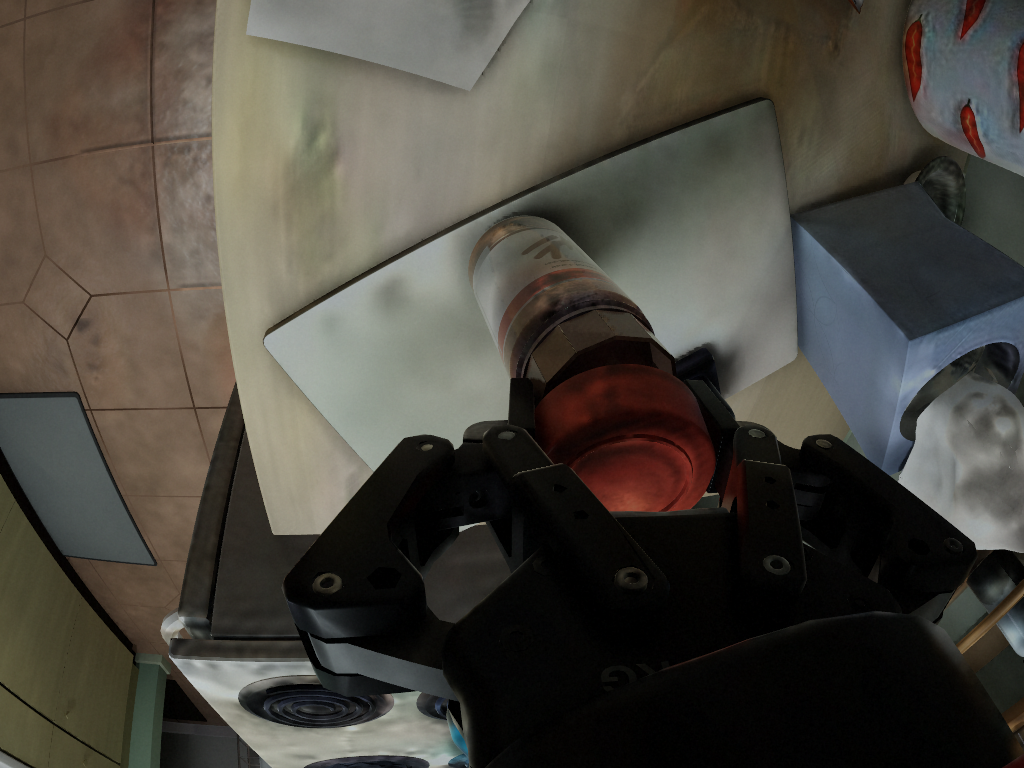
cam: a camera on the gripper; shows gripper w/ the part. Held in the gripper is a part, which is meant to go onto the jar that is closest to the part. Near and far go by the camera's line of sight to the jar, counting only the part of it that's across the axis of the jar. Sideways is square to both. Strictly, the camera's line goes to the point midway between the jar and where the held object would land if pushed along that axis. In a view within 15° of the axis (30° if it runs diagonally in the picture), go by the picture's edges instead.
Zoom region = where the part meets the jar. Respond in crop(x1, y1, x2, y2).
crop(450, 190, 780, 520)
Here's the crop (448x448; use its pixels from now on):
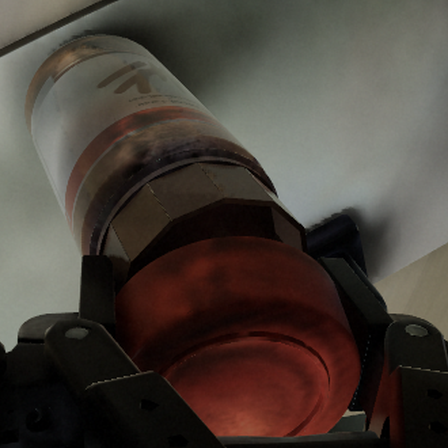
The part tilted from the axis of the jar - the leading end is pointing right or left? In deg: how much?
Right, 12°
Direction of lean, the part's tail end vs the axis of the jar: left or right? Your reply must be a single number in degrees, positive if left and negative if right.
12
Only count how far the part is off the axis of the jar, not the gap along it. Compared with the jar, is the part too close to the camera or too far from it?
Too far
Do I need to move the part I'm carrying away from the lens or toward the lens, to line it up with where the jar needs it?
I need to move it toward the lens.
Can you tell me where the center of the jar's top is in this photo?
(218, 287)
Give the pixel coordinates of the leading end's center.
(223, 335)
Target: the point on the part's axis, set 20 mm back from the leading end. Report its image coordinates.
(238, 401)
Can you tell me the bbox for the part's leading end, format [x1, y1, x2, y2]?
[102, 235, 339, 414]
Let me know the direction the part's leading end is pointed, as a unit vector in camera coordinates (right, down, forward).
[0.00, -0.60, 0.80]
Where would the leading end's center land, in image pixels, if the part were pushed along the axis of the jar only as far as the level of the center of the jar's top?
(207, 308)
